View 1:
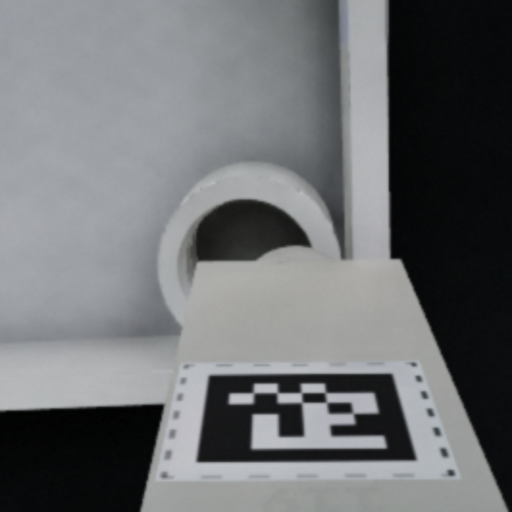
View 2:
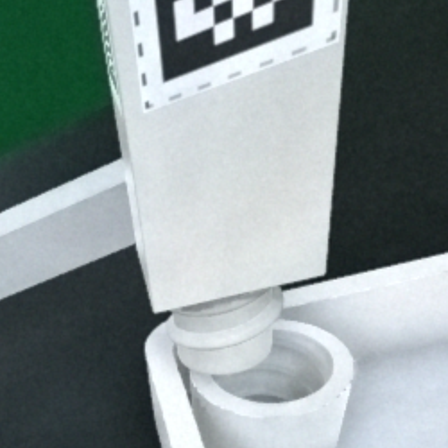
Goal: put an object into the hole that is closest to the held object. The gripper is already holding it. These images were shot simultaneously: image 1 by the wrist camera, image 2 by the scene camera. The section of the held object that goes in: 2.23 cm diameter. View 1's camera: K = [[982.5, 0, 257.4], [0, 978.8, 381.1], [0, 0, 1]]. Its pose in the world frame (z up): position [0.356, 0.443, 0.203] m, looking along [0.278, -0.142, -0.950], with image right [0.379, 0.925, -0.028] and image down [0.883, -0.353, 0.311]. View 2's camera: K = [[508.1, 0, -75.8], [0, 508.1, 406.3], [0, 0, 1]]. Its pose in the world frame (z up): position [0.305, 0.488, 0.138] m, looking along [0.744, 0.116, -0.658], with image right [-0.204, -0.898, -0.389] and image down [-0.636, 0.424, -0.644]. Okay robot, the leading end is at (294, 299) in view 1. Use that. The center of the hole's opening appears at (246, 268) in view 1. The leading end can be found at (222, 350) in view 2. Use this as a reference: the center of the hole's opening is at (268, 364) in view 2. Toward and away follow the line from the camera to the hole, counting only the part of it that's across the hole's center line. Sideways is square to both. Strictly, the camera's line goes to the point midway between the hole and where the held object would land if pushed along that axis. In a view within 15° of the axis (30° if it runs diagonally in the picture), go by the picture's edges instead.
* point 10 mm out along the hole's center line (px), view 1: (244, 280)
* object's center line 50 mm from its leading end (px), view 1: (304, 424)
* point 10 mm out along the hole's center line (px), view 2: (270, 333)
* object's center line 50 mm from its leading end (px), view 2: (211, 149)
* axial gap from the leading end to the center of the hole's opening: 2.1 mm
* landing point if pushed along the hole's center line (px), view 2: (222, 356)
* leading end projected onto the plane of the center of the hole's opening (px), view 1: (294, 296)

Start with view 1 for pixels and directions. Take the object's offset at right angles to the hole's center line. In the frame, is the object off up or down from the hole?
down

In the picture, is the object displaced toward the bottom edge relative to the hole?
Yes

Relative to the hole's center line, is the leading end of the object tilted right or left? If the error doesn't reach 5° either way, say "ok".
ok

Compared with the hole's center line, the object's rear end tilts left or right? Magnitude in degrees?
right, 1°

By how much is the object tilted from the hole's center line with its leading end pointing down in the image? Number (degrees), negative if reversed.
-6

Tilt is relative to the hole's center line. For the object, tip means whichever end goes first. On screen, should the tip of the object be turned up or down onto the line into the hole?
down

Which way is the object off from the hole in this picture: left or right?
right

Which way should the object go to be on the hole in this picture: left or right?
left

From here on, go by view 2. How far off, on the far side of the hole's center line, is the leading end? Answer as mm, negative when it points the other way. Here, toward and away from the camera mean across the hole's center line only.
2.9

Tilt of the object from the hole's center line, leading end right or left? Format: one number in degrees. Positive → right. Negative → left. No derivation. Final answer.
2

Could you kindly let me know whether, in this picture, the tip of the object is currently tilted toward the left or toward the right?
The tip is tilted toward the right.
